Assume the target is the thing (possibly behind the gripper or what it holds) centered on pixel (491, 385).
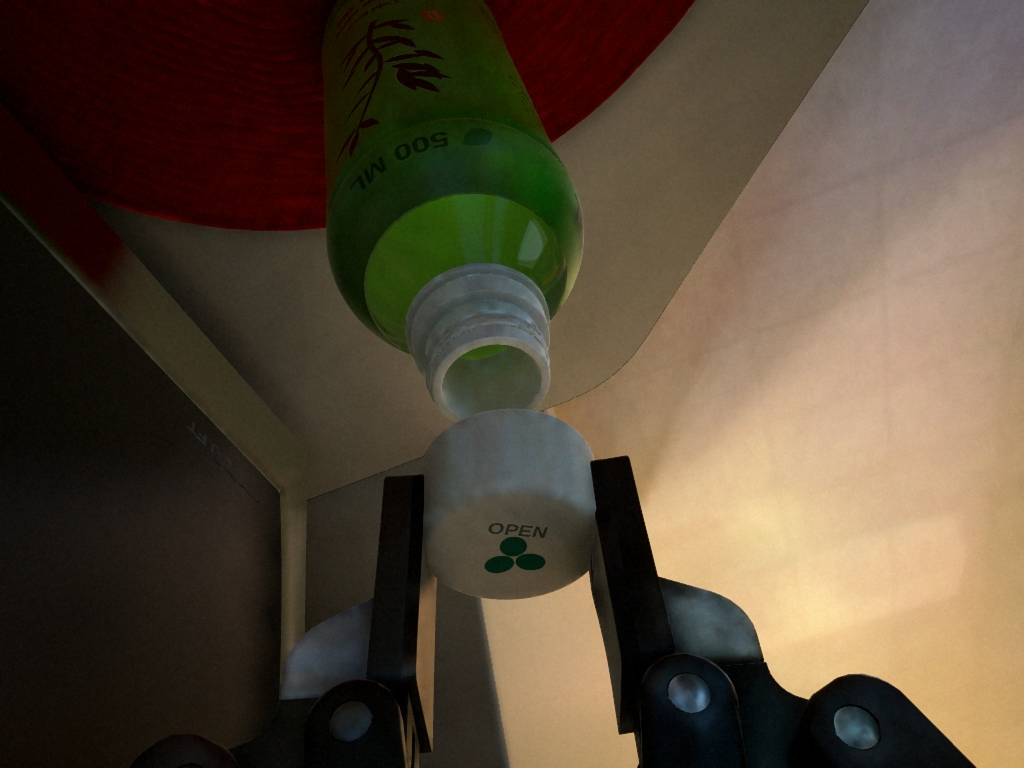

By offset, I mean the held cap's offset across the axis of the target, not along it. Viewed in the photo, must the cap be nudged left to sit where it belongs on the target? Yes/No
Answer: No
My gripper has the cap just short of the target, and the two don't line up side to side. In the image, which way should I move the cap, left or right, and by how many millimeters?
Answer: Right, 1 mm
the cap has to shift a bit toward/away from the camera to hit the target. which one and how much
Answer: away, 8 mm
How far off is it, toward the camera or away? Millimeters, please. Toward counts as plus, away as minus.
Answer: +8 mm
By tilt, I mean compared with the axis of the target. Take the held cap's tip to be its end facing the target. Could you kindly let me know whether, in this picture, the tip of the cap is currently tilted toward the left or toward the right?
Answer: The tip is tilted toward the right.
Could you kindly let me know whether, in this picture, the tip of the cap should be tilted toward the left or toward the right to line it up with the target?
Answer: The tip should be tilted toward the left.
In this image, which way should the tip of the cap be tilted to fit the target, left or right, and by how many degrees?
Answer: Left, 7 degrees
